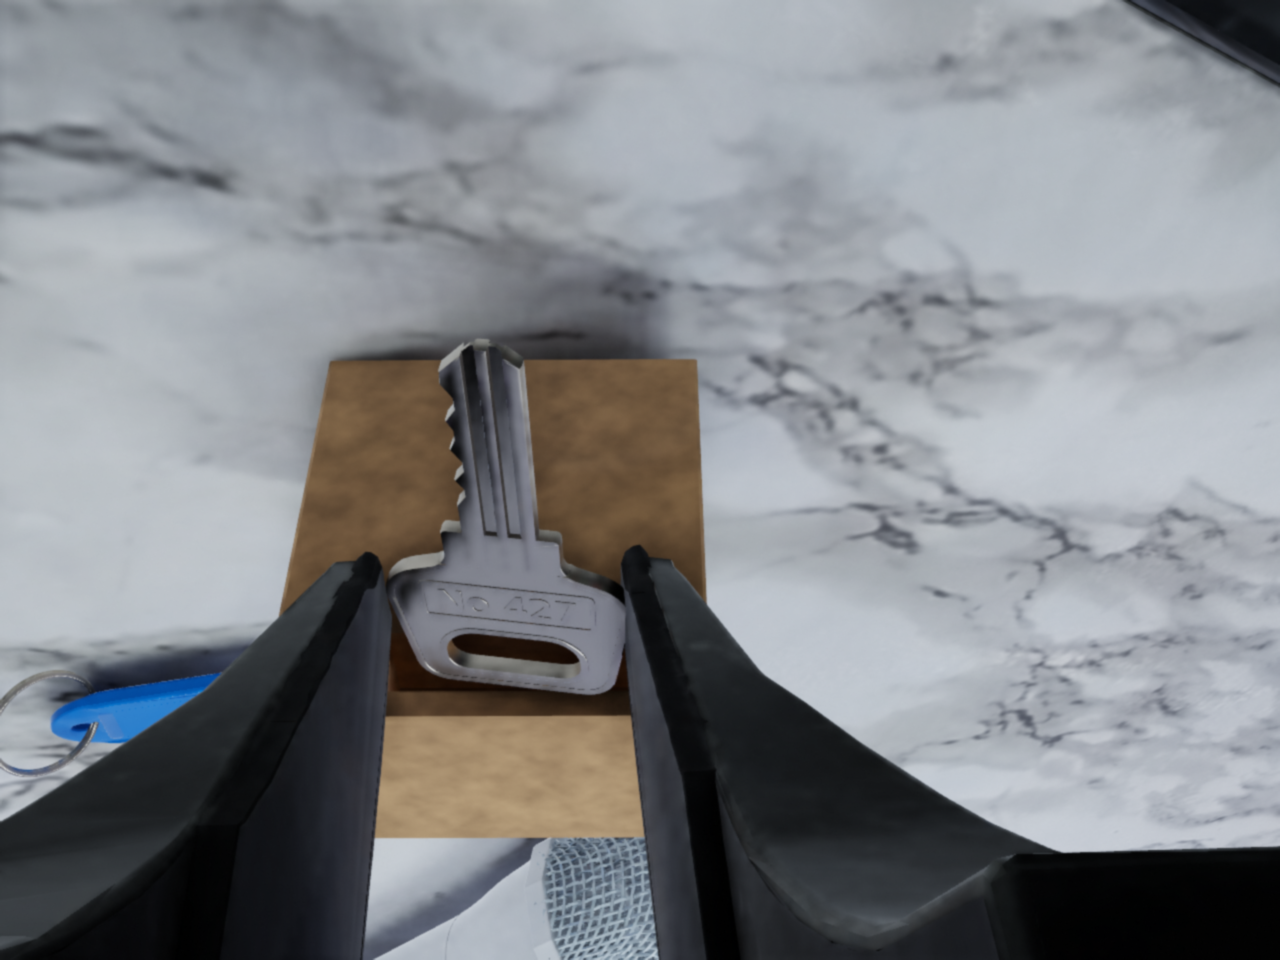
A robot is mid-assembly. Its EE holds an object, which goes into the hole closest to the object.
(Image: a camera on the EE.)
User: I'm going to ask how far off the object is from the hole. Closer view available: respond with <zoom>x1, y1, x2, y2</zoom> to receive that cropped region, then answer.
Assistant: <zoom>260, 230, 840, 810</zoom>
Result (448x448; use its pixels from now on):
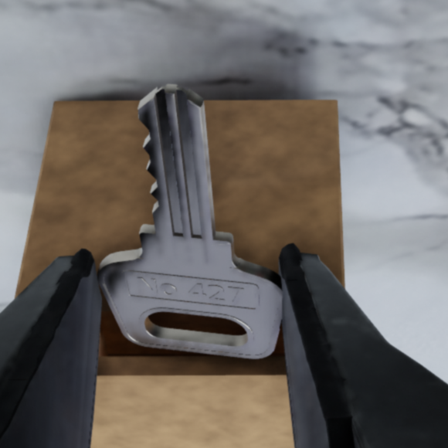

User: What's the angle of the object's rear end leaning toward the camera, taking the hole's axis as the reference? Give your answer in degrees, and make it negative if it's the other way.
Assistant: -1.4

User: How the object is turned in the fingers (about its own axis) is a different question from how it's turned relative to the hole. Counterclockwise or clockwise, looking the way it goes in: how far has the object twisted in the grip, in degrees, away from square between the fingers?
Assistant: clockwise, 11.1 degrees

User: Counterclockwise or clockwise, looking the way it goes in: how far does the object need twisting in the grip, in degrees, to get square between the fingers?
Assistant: counterclockwise, 11.1 degrees

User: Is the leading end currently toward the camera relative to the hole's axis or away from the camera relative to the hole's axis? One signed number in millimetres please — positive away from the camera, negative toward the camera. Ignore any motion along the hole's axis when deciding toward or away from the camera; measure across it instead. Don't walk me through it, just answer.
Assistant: -4.0

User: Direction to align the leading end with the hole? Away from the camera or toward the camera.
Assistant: Away

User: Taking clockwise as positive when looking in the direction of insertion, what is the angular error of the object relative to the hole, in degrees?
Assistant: 7.8°

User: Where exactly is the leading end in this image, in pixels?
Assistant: (200, 348)

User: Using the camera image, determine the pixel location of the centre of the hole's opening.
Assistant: (195, 333)

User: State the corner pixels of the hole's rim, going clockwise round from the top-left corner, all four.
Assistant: (94, 311), (299, 310), (299, 355), (88, 356)

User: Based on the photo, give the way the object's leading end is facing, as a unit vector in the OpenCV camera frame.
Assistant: [0.00, 0.67, 0.75]

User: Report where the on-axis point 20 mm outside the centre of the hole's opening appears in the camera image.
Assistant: (184, 252)

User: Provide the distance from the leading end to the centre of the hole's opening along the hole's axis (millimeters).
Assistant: 1.9 mm

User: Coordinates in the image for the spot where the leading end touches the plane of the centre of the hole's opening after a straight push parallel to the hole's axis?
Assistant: (201, 355)

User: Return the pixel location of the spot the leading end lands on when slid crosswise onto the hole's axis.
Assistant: (194, 325)
